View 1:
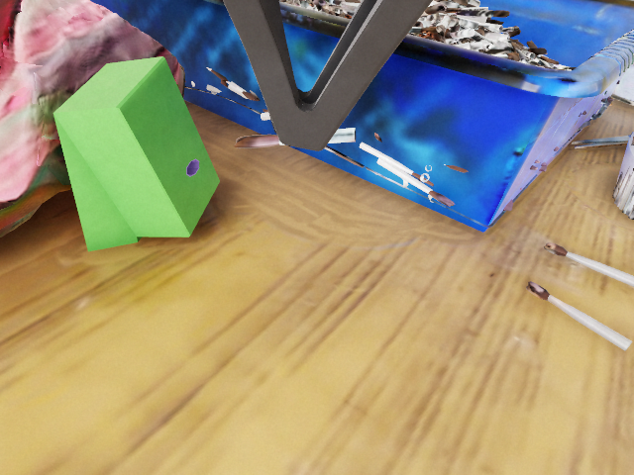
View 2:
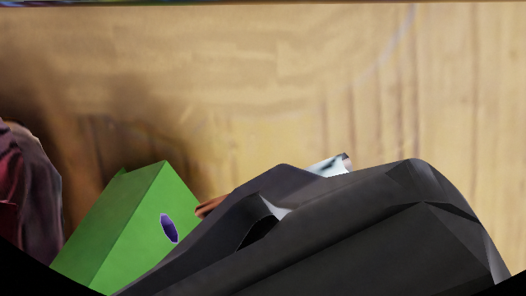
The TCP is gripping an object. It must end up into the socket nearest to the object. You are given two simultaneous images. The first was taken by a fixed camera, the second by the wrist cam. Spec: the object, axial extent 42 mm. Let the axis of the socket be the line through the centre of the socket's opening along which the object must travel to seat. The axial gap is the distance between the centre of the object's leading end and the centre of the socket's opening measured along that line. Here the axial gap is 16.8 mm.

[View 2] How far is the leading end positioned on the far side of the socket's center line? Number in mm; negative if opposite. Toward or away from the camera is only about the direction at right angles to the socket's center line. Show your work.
View 2: leading end at (199, 220), socket at (169, 228)
View 1: leading end at (234, 142), socket at (193, 167)
Let g be the gap along the axis, d the offset away from view 2's camera, and s the offset downward in view 2
s ≈ -0.1 mm
In view 2 it looks 7.5 mm out along the axis: 0.75 g + 0.66 d = 7.5
In view 1 it looks -7.9 mm across the axis (down is positive): 1.0 d - 0.01 s = -7.9
Solving: g = 17.0 mm, d = -7.9 mm
Answer: -7.9

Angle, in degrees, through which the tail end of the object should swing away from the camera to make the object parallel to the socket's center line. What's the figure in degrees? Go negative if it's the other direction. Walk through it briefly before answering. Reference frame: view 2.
If it were straight, the object would be seen about 52° from end-on
It's seen about 52° from end-on
Its tail end leans 52 - 52 = 0°
Answer: 0

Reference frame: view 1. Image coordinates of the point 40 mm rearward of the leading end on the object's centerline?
(349, 134)

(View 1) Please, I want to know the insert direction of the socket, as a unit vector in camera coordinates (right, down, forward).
[-0.96, 0.00, 0.29]

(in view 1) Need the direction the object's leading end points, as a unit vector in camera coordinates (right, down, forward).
[-0.98, 0.02, 0.20]

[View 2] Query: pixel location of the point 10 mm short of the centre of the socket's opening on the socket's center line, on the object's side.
(197, 221)

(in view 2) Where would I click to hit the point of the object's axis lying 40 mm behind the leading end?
(339, 165)

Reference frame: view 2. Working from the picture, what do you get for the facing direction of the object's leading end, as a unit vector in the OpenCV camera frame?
[-0.80, 0.35, 0.49]

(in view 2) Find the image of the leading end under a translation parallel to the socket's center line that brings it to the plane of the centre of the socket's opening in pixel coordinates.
(149, 233)

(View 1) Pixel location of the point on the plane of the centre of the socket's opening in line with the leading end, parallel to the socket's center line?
(191, 145)
